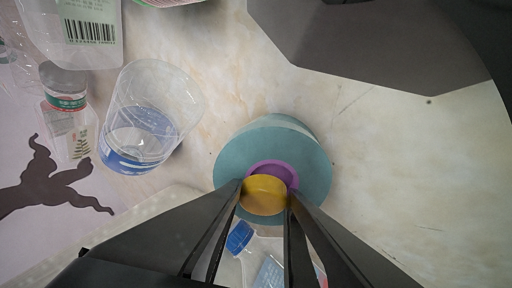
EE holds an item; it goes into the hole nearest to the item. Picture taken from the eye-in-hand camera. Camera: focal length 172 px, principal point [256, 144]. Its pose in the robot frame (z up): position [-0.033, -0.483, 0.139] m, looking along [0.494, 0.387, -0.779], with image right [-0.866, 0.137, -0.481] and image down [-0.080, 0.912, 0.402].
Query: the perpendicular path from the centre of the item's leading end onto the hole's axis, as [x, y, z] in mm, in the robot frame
[-4.8, 0.0, -2.3]
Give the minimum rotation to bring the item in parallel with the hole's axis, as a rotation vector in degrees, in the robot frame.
[14, -5, 7]
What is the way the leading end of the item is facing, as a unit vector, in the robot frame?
[0.34, -0.27, -0.90]
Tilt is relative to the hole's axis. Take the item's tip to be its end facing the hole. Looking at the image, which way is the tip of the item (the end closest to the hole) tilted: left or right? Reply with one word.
right
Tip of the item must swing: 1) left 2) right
1
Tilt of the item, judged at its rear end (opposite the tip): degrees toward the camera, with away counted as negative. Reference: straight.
-16.2°
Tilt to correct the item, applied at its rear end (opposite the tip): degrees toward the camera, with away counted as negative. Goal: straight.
16.2°
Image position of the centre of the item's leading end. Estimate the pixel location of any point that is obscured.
[263, 188]
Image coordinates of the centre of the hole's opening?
[271, 183]
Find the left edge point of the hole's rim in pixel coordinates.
[248, 183]
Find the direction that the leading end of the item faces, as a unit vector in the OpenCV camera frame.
[0.10, -0.64, 0.76]
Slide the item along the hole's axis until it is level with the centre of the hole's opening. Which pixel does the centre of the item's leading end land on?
[263, 184]
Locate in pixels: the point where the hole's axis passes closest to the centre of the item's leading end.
[271, 188]
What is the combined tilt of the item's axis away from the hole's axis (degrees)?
16.6
